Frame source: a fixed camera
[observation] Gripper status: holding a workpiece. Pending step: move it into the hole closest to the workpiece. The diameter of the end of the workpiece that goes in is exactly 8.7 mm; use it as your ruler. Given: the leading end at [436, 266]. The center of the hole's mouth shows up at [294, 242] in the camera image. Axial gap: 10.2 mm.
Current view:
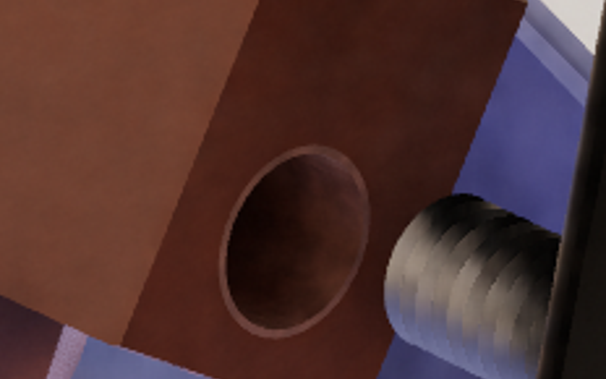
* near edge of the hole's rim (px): [236, 216]
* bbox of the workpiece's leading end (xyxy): [375, 189, 496, 342]
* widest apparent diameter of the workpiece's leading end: 161 px
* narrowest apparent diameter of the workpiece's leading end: 109 px
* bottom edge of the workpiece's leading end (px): [402, 339]
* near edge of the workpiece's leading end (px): [385, 244]
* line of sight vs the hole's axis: 46°
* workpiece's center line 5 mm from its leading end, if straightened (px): [499, 293]
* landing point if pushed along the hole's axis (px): [310, 212]
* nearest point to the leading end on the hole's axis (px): [420, 296]
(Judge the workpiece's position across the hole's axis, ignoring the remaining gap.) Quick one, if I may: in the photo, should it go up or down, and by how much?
Down, 1.9 mm
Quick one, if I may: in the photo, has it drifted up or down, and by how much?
Up, 1.9 mm
